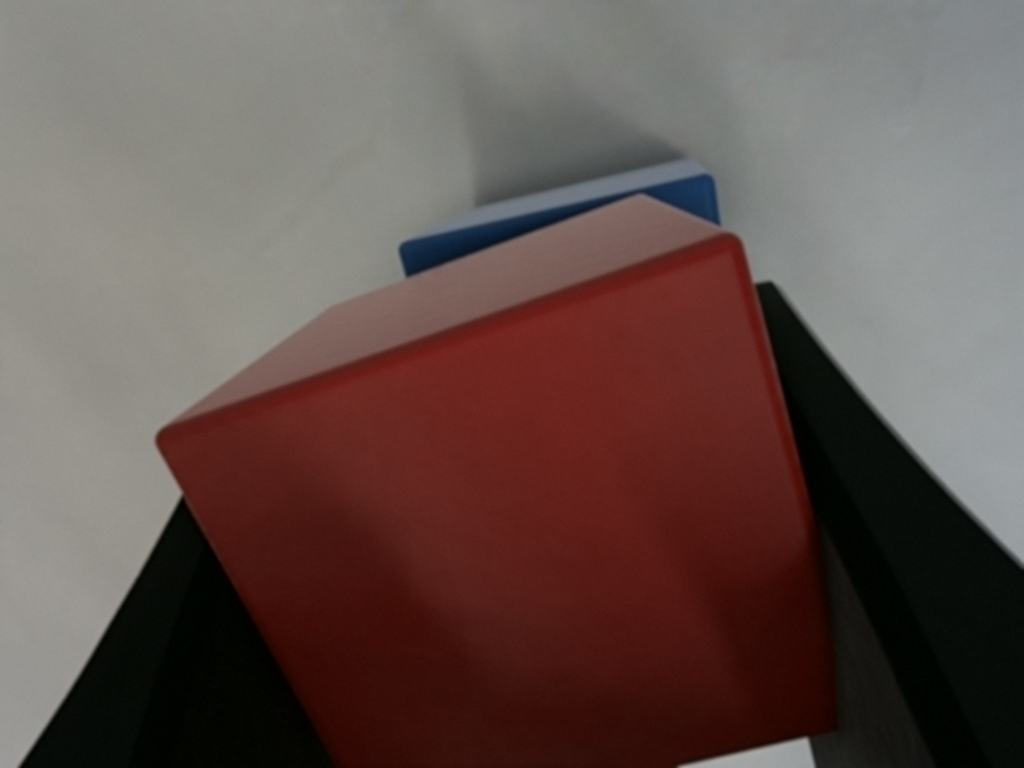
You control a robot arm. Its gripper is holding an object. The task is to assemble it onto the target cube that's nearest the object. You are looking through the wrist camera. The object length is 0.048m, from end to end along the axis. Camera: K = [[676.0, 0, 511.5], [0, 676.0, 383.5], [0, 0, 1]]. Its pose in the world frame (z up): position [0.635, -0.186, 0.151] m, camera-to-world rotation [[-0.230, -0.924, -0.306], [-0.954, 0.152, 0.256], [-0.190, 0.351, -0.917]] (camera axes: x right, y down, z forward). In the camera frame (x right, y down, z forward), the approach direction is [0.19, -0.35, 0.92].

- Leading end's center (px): [533, 396]
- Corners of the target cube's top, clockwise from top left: [391, 243], [715, 170], [757, 482], [469, 513]
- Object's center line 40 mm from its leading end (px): [527, 538]
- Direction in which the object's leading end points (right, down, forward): [0.05, -0.32, 0.95]
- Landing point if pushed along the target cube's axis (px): [541, 379]
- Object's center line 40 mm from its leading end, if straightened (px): [467, 547]
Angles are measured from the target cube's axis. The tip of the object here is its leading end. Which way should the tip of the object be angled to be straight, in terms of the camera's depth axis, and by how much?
Toward the camera, 4.6°
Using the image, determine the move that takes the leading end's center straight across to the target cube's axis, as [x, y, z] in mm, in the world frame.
[1.5, -6.2, 0.0]
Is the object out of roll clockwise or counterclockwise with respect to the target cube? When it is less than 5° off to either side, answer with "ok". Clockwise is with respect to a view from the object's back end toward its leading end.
Counterclockwise
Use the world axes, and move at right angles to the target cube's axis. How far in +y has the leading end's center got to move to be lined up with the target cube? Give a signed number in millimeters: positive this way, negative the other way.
-6
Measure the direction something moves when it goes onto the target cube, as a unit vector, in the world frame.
[0.00, 0.00, -1.00]
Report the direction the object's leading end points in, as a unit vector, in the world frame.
[0.00, 0.15, -0.99]
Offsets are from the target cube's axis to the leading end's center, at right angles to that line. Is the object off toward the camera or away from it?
away
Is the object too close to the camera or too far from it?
Too far
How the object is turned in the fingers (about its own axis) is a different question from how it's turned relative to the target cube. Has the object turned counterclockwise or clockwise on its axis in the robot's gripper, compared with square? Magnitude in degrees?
Counterclockwise, 9.0°
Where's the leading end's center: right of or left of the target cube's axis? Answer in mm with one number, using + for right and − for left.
-4
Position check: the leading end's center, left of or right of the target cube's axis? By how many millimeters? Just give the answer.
Left, 4 mm
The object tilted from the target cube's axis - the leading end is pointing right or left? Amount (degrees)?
Left, 7.3°
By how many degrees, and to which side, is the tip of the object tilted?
7.3° to the left
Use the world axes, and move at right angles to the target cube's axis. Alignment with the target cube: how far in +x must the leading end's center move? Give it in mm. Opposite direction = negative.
2
